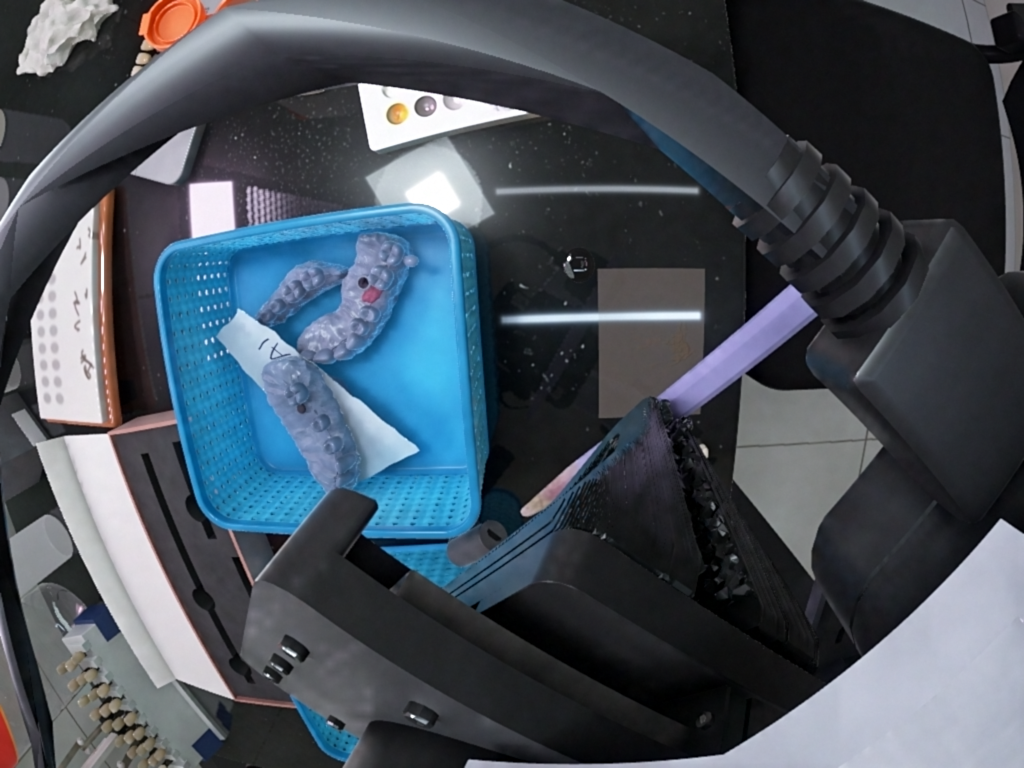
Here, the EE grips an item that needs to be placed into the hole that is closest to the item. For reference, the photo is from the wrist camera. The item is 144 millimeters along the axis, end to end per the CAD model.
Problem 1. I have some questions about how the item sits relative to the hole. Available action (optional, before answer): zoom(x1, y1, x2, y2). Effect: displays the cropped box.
zoom(460, 450, 580, 570)
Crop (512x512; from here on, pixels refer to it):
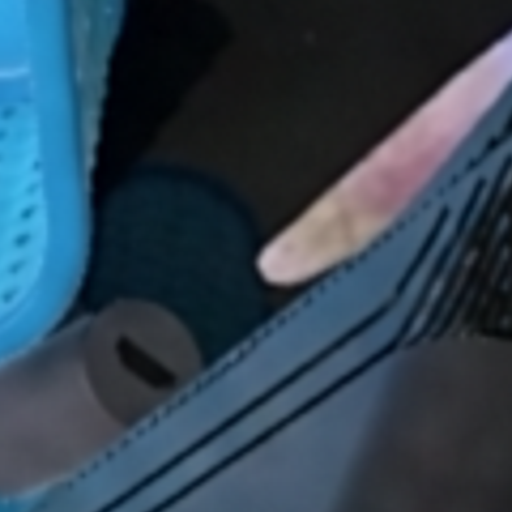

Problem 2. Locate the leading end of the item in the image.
(269, 275)

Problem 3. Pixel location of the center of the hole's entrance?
(144, 366)

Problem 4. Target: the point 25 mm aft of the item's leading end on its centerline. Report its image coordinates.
(405, 181)

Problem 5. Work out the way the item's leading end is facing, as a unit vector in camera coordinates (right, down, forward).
[-0.44, 0.51, 0.74]

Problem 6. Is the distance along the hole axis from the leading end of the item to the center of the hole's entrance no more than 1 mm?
no

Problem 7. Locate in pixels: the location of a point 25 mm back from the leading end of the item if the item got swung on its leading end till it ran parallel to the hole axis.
(438, 184)

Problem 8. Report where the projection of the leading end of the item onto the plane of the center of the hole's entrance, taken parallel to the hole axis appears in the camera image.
(139, 344)

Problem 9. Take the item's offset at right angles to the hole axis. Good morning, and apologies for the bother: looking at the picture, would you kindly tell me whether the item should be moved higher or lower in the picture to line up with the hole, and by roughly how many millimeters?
Lower, by 2.2 mm

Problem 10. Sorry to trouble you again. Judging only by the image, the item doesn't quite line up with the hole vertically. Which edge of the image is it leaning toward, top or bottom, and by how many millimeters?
Top, 2.2 mm

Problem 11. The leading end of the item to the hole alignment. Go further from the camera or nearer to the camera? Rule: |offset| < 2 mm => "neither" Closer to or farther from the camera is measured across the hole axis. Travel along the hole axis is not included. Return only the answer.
neither

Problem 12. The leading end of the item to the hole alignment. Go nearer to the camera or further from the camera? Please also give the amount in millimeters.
nearer, 0.8 mm

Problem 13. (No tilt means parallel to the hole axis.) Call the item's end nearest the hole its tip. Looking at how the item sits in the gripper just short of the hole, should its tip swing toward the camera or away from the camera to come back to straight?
Its tip should swing 7° toward the camera.

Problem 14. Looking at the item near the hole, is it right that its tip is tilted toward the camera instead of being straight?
No

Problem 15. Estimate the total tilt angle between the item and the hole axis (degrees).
8°
